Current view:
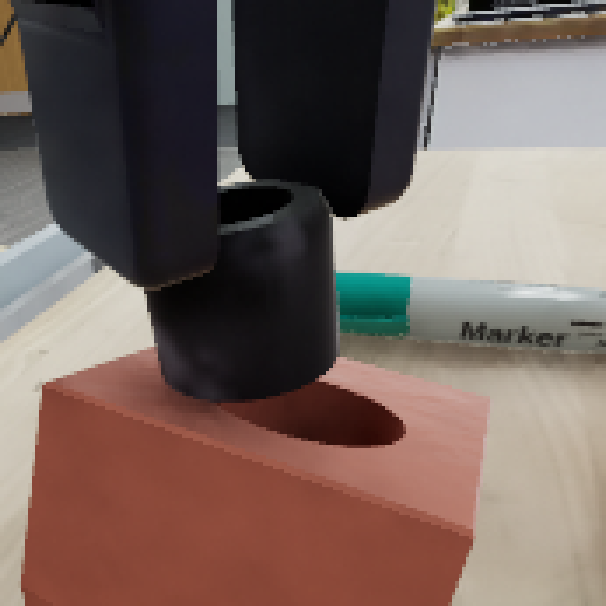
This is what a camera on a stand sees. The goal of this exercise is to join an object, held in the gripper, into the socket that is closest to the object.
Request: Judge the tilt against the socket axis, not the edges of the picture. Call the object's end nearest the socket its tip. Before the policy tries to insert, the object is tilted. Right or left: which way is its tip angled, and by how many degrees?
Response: Right, 16 degrees
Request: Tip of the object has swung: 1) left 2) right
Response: 2
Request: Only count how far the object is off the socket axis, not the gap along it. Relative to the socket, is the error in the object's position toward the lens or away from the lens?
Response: Toward the lens
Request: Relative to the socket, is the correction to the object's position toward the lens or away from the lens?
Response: Away from the lens
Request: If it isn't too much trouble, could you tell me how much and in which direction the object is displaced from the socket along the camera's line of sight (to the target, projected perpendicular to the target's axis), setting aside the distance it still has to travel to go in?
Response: 2 mm toward the camera
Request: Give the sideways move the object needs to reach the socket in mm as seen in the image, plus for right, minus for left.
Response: +7 mm
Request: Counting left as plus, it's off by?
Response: 7 mm
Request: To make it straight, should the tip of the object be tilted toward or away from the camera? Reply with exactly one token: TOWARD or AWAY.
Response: TOWARD
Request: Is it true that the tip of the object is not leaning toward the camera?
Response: Yes
